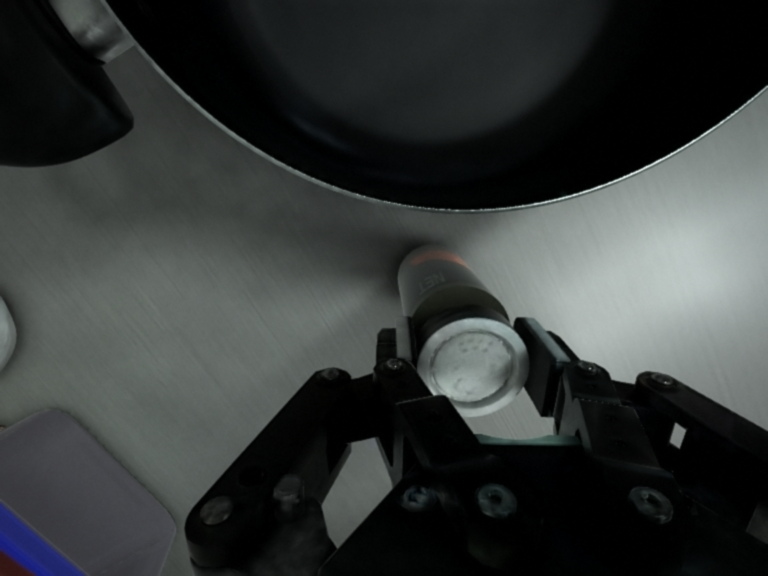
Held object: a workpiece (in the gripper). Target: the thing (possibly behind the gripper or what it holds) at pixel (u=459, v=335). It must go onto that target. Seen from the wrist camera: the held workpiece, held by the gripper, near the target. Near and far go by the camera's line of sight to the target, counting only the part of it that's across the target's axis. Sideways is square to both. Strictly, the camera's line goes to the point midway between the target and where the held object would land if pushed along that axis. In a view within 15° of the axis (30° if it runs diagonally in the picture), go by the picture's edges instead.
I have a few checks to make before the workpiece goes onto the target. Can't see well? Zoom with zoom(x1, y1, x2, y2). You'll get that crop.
zoom(390, 230, 600, 440)
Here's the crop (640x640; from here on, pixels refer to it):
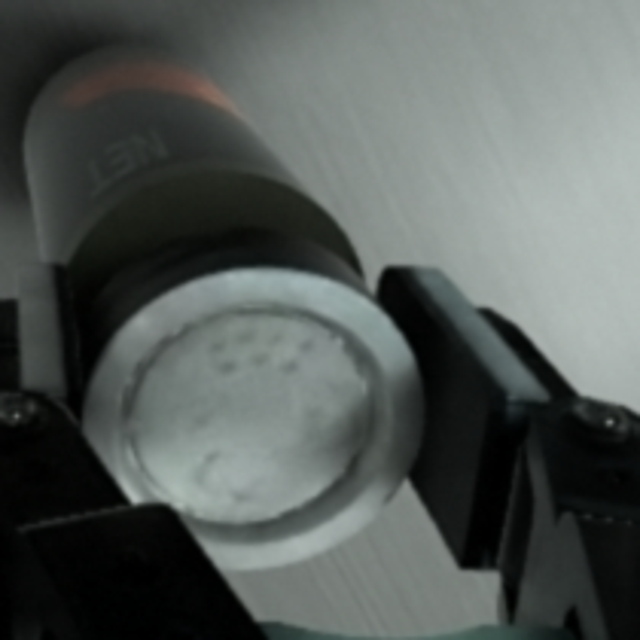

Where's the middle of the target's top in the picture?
[211, 320]

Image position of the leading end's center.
[229, 374]

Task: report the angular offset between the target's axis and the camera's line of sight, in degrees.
25°

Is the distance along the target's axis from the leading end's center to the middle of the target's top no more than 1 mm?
No

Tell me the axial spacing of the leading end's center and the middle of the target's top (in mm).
5.1 mm

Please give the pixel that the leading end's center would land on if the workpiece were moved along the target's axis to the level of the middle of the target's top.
[221, 357]

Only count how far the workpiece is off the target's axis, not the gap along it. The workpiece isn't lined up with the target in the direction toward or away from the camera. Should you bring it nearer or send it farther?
Nearer

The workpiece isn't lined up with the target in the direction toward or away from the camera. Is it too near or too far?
Too far
